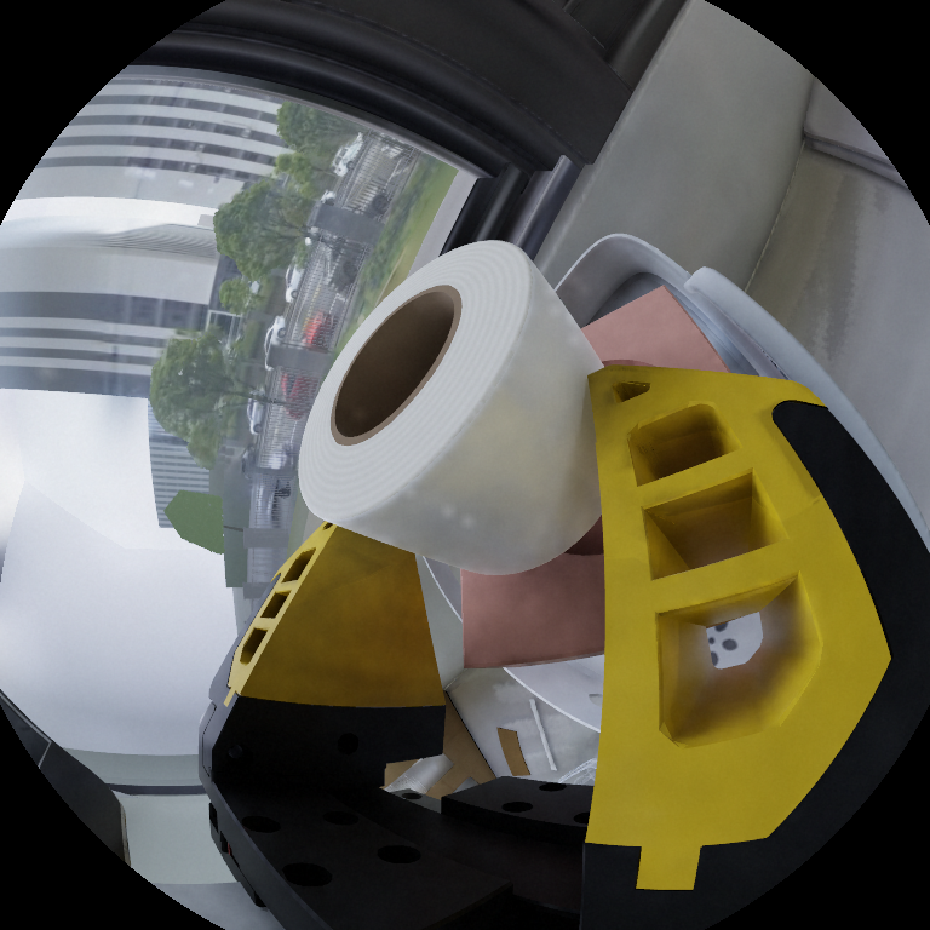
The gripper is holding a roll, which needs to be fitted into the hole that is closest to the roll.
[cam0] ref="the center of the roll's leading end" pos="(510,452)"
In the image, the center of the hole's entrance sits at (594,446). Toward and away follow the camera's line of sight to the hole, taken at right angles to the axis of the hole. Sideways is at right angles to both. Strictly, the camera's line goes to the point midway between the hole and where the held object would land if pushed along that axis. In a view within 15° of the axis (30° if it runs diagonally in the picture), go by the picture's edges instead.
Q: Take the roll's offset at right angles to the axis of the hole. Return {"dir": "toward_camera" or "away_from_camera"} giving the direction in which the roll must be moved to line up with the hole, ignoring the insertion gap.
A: {"dir": "toward_camera"}

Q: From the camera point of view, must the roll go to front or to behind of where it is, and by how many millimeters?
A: To front, 3.0 mm

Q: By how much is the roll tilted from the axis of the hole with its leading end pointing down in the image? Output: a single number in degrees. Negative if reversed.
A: 0
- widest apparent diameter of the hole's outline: 214 px
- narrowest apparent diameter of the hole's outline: 178 px
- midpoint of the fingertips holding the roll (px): (473,450)
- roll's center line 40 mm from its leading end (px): (394,364)
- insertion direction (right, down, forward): [0.64, 0.41, 0.65]
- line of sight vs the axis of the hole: 36°
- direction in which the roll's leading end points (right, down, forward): [0.63, 0.41, 0.66]
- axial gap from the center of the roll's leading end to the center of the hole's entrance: 20.8 mm
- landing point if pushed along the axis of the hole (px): (547,482)
